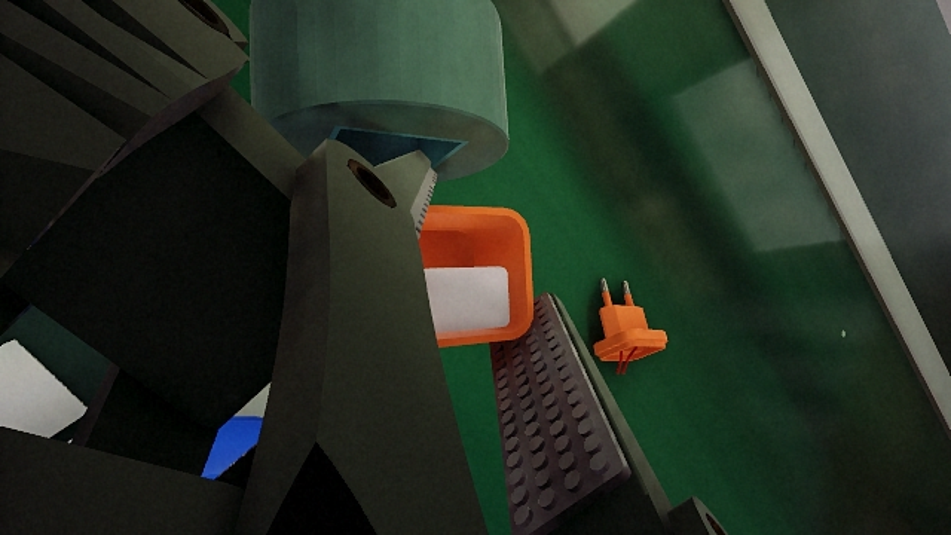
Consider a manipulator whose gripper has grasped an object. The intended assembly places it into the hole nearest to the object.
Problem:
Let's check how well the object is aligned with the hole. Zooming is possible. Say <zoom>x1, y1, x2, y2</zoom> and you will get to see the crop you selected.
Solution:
<zoom>240, 0, 640, 400</zoom>
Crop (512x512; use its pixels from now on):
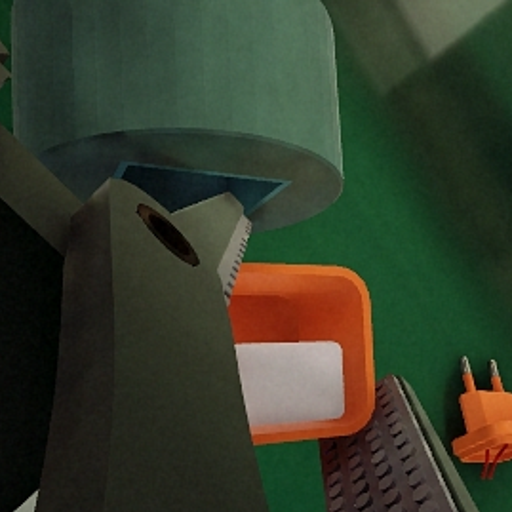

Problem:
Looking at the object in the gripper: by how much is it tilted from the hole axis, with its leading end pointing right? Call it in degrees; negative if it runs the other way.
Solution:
+1

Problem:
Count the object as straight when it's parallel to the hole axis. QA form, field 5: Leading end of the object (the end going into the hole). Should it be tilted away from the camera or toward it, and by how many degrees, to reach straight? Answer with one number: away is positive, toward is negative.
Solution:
2°

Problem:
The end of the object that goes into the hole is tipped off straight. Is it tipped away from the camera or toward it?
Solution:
toward

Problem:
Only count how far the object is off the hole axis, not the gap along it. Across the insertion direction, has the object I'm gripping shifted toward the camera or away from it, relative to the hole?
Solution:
It has shifted toward the camera.

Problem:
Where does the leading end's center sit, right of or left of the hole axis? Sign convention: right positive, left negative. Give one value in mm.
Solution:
+15

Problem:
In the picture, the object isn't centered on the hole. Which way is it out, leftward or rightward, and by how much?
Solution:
Rightward, 15 mm
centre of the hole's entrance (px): [187, 199]
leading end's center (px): [261, 278]
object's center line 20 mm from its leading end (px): [265, 372]
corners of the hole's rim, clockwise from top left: [128, 164], [283, 182], [230, 224], [100, 213]
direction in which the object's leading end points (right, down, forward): [-0.05, -1.00, 0.05]
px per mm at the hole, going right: 4.3
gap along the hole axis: 22 mm
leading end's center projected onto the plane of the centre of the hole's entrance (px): [255, 177]
